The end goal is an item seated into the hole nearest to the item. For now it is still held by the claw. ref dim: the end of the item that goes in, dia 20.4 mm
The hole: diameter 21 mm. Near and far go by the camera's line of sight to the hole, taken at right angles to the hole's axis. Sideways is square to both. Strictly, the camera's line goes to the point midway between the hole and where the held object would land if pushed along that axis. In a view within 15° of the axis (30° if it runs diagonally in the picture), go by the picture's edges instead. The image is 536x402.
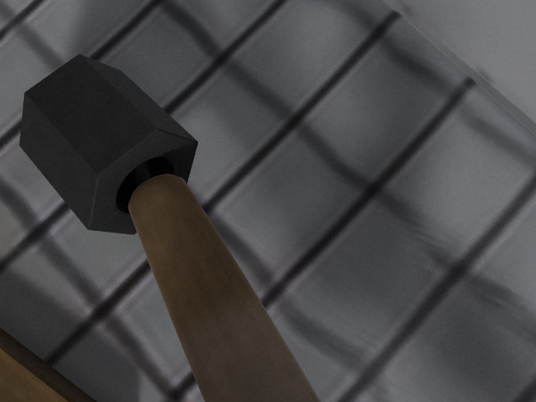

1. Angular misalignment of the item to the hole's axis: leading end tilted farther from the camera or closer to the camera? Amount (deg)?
closer, 2 degrees
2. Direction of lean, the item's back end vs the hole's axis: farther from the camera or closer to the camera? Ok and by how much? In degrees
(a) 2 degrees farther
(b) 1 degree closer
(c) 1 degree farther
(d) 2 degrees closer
a
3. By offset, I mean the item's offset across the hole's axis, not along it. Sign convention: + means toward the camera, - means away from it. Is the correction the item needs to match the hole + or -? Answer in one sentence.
The correction is -.
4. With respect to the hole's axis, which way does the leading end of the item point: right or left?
right
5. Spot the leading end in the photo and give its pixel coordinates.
(153, 187)
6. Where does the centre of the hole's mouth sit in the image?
(145, 185)
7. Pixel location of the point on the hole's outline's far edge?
(158, 198)
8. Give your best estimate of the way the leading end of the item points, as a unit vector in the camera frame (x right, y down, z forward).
[-0.43, -0.70, 0.57]
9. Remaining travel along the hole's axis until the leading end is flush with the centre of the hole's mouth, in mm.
4.0 mm
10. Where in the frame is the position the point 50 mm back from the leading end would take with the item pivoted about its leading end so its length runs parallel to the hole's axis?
(270, 310)
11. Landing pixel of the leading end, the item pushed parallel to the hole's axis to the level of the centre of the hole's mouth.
(145, 179)
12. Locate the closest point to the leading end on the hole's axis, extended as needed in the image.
(153, 193)
